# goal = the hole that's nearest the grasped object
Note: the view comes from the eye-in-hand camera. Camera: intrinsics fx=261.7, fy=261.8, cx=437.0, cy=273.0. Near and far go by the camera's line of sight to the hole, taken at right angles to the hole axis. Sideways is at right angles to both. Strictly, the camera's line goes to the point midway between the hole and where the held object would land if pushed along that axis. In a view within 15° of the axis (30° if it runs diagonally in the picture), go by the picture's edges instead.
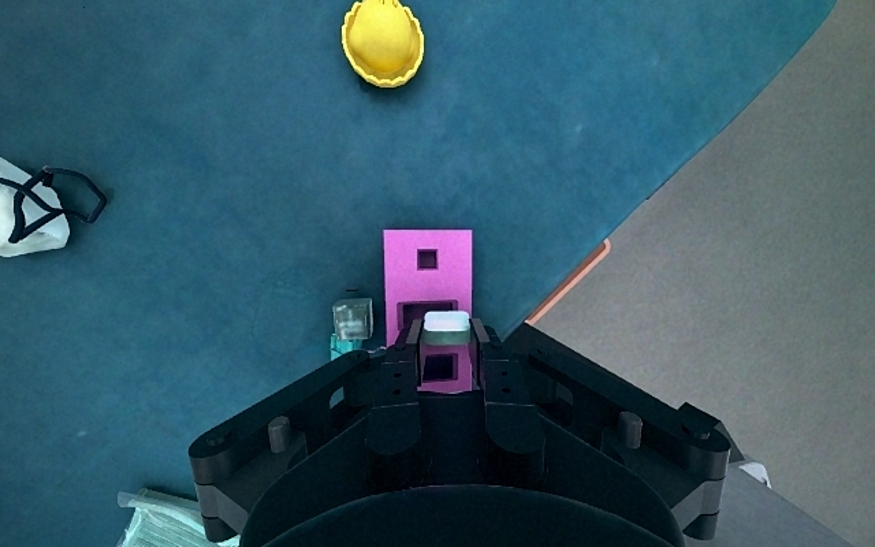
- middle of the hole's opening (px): [428, 315]
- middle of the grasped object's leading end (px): [446, 318]
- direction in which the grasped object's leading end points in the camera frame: [0.03, -0.33, 0.94]
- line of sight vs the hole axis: 16°
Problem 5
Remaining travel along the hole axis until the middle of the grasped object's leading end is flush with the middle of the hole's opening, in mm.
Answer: Can't tell exactly from this far: roughly 0 to 18 mm. A closer look would help.
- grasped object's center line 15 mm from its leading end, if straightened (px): [451, 324]
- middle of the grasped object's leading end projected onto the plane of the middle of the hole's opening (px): [444, 315]
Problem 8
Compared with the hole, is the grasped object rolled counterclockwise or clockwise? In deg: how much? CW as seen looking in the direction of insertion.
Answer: 2° counterclockwise
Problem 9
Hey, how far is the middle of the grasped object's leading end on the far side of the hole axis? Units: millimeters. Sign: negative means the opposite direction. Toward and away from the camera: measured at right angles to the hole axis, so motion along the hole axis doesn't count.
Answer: +5
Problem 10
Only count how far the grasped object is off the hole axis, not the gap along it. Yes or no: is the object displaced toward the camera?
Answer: No
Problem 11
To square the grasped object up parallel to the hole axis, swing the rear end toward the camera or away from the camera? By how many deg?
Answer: 8° toward
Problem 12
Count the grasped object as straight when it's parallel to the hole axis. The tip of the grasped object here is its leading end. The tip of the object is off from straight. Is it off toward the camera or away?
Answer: toward
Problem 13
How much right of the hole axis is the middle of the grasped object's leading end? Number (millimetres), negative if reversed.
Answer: +9
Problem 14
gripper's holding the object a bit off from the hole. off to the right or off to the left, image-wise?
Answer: to the right
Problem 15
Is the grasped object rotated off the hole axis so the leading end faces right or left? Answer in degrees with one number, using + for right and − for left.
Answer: +15
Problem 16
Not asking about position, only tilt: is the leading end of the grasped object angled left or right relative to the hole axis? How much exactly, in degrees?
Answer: 15° right
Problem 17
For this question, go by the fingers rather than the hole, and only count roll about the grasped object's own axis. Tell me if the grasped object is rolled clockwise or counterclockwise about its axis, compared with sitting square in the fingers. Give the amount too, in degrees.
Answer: 0°
